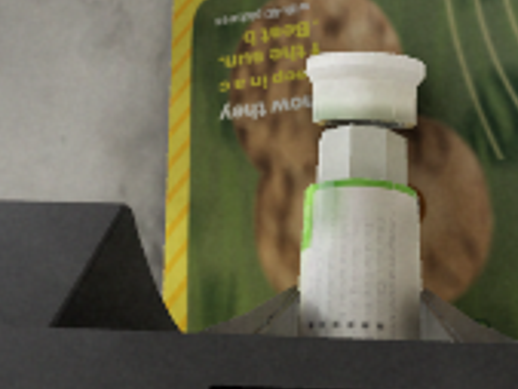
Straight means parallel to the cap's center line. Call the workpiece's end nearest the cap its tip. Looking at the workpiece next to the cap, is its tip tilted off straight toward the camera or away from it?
Its tip is tilted off away from the camera.
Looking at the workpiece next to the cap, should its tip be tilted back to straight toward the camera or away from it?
Its tip should be tilted back toward the camera.
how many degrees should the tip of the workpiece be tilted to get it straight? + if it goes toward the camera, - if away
+16.0°
